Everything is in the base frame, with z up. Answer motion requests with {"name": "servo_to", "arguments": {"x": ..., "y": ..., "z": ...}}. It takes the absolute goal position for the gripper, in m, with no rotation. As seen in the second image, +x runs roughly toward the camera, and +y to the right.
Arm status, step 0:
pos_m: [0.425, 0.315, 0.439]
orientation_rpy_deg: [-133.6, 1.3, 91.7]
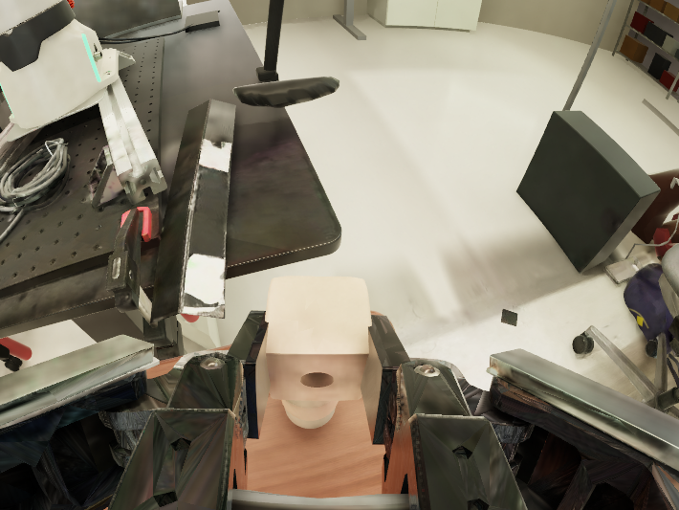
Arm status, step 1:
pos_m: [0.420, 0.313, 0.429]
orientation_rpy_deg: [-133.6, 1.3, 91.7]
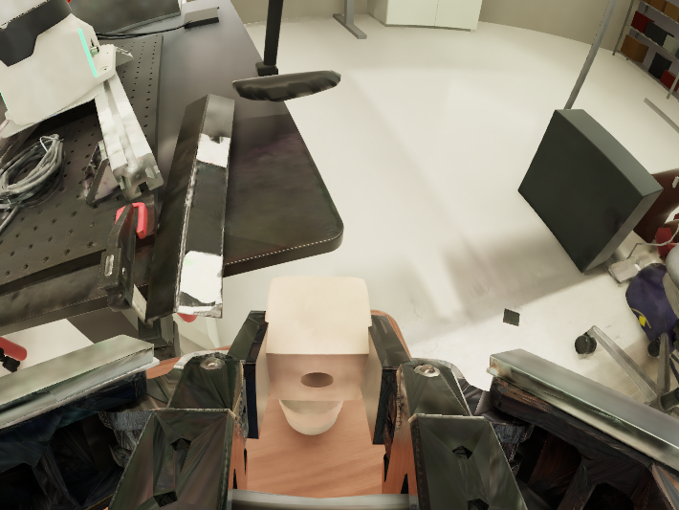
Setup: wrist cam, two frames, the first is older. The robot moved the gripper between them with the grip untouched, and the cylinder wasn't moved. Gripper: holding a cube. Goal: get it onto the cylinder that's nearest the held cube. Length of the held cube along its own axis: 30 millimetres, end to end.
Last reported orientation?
[-133.6, 1.3, 91.7]
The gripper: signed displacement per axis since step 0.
[-0.005, -0.002, -0.010]
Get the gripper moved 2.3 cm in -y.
{"name": "servo_to", "arguments": {"x": 0.420, "y": 0.290, "z": 0.429}}
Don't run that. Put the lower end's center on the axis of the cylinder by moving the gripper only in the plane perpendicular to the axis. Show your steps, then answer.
Now at [0.420, 0.313, 0.429]
Move by [0.000, -0.002, 0.000]
x: 0.420 + 0.000 = 0.420
y: 0.313 - 0.002 = 0.311
z: 0.429 + 0.000 = 0.429
Answer: {"name": "servo_to", "arguments": {"x": 0.420, "y": 0.311, "z": 0.429}}
